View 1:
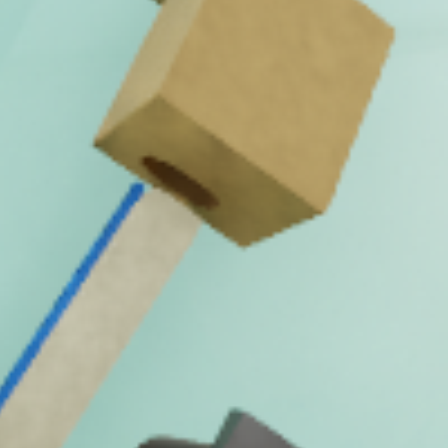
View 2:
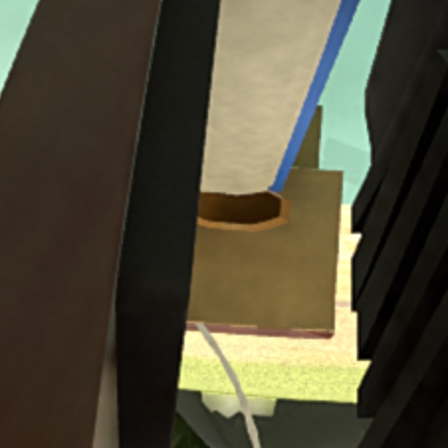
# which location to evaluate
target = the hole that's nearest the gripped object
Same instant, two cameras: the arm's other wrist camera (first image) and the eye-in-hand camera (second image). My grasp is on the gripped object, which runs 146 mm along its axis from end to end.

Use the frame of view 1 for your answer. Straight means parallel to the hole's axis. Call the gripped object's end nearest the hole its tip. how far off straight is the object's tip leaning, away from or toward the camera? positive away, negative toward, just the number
-16°

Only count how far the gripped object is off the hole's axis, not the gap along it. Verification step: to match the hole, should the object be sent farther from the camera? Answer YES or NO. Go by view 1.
NO

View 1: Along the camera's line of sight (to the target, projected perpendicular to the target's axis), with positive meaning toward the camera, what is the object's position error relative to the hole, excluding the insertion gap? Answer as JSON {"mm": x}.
{"mm": -3.4}

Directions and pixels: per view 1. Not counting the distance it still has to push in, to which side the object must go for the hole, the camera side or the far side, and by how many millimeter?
To the camera side, 3.4 mm.

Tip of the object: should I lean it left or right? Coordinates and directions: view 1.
Left.

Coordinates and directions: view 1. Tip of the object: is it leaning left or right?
Right.

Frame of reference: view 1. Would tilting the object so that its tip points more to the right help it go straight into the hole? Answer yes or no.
no
